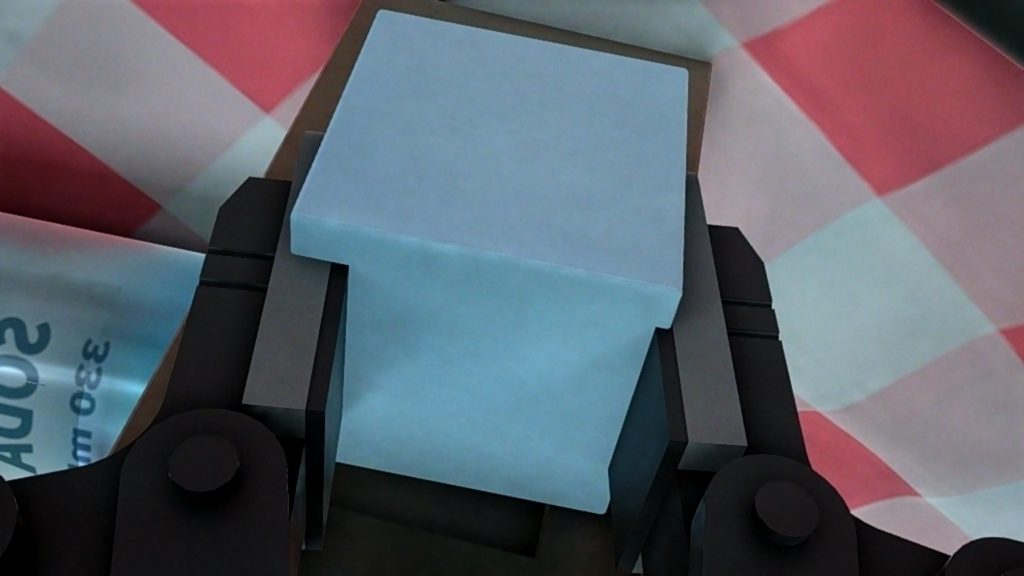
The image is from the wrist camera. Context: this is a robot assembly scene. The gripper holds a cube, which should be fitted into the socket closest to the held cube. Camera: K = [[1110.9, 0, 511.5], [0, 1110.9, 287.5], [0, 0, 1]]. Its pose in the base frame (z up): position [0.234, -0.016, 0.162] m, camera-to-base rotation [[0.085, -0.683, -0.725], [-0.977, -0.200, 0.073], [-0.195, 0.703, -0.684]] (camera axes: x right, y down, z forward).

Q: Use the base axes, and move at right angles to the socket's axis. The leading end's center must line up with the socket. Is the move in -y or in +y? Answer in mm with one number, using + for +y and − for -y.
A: 6.9

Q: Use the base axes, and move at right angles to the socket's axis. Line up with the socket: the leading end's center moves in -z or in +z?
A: +z

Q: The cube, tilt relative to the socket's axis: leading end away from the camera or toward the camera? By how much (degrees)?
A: Toward, 2.4°

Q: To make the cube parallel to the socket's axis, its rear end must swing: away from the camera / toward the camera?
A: Toward

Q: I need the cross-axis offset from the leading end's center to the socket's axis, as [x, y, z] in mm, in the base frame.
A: [0.3, 6.9, 2.4]

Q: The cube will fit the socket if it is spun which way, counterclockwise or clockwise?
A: clockwise

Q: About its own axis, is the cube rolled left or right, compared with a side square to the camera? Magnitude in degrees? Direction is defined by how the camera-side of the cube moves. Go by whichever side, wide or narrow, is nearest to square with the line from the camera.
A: Left, 1.6°

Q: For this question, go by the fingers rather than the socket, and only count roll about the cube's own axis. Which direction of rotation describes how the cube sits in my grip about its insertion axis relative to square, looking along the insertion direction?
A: Clockwise

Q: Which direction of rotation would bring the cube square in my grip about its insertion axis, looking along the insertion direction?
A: Counterclockwise

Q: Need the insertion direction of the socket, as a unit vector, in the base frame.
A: [-1.00, 0.04, 0.00]

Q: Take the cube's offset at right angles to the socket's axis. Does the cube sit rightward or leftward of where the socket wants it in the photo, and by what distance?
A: Rightward, 7.2 mm

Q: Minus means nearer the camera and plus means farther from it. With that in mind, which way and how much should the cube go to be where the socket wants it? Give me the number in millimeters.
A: -1.4 mm

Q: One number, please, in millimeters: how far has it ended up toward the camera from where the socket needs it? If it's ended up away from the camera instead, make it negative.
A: -1.4 mm
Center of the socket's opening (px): [411, 376]
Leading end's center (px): [473, 365]
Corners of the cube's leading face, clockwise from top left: [364, 240], [624, 290], [605, 516], [290, 456]
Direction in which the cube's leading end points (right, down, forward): [-0.14, 0.70, 0.70]
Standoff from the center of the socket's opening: 1.8 mm
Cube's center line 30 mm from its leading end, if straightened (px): [504, 180]
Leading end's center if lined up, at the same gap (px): [412, 366]
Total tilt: 2.5°
